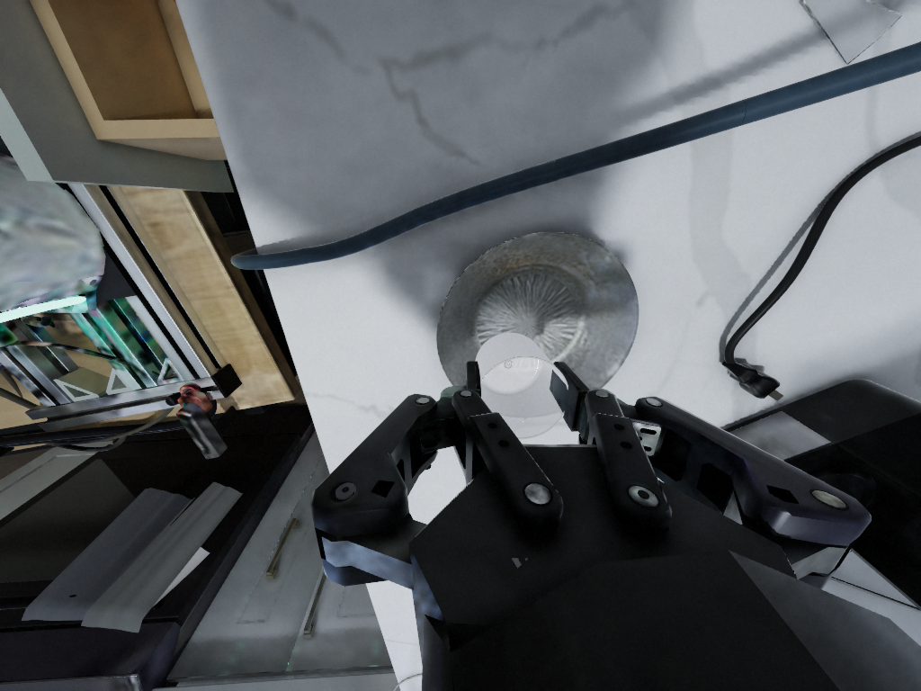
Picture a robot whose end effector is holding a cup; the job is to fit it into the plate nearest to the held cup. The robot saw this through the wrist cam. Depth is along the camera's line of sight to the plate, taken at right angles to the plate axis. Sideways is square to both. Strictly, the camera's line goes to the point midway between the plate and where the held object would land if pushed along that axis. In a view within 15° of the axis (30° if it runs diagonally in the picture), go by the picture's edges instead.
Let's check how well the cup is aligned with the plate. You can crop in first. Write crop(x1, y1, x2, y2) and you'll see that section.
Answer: crop(210, 110, 680, 580)
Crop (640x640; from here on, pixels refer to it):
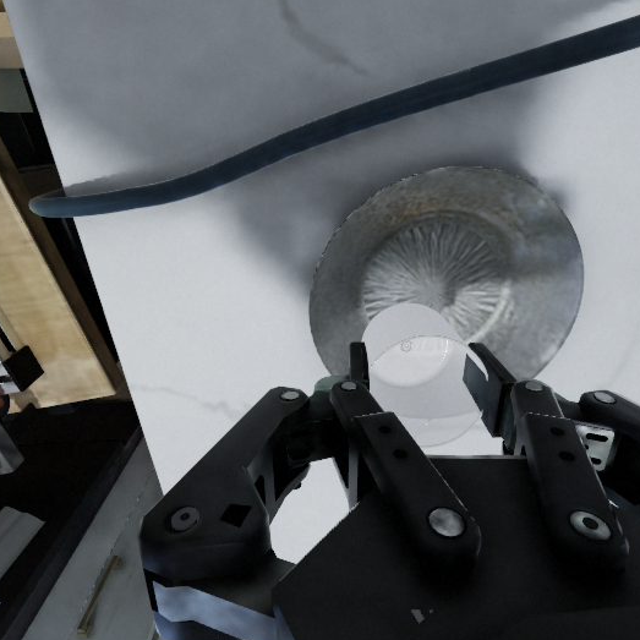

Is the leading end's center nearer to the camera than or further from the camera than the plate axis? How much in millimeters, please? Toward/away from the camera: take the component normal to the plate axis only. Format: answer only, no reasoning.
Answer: Further, 4 mm

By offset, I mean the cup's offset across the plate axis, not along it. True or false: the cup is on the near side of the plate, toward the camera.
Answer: False

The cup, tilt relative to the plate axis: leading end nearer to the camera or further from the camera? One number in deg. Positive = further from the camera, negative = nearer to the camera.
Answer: 8

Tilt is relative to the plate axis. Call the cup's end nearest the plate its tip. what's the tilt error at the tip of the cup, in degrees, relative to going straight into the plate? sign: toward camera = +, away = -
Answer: -8°
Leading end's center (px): (406, 345)
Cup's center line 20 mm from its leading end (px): (412, 362)
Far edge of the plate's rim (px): (488, 405)
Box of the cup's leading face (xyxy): [361, 302, 450, 385]
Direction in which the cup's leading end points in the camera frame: [0.01, -0.31, 0.95]
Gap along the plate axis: 5 mm
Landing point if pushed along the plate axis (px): (404, 340)
